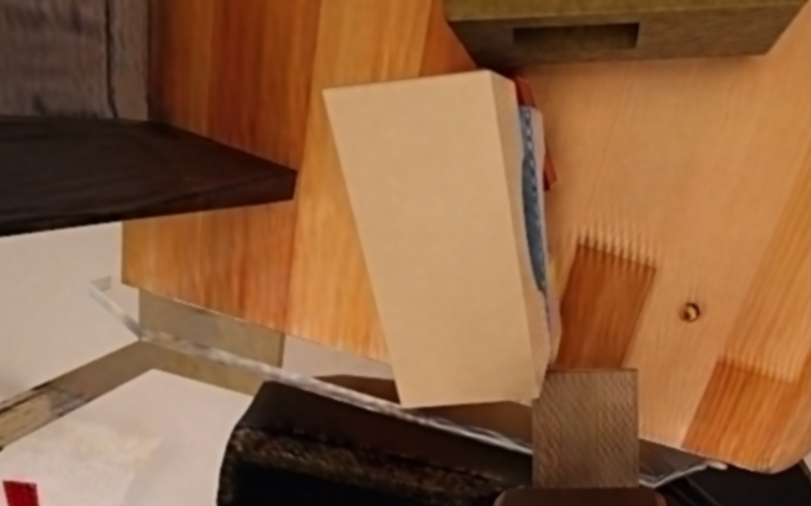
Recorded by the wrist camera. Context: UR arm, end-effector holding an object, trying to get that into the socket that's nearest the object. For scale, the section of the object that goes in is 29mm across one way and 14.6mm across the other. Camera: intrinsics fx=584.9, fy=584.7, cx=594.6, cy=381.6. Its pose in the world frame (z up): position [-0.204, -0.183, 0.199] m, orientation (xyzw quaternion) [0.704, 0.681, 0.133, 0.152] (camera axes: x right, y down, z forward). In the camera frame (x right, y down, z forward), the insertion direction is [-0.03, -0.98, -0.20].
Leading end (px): [585, 369]
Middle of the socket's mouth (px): [573, 39]
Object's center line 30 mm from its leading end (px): [587, 474]
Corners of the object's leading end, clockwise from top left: [531, 370], [536, 369], [634, 368], [638, 369]
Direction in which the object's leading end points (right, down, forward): [-0.02, -1.00, -0.04]
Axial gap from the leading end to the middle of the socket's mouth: 83 mm
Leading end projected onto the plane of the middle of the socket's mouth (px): [573, 48]
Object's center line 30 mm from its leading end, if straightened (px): [588, 469]
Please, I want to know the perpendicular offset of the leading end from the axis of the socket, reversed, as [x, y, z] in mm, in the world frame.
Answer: [-1.3, 0.5, 6.5]
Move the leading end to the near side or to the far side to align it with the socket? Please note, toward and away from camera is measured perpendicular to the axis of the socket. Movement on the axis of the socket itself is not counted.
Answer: Near side
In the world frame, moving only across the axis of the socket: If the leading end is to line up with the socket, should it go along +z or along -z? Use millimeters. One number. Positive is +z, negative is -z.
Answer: 7
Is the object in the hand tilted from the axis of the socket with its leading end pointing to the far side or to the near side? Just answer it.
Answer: Far side
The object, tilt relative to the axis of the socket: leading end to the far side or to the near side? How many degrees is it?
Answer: Far side, 9.3°
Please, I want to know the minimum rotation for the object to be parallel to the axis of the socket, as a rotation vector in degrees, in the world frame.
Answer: [0, 9, 1]
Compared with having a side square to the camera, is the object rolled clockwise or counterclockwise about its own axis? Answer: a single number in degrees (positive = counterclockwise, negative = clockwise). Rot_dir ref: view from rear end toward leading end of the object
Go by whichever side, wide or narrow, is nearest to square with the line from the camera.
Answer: 0.8
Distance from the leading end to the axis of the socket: 7 mm
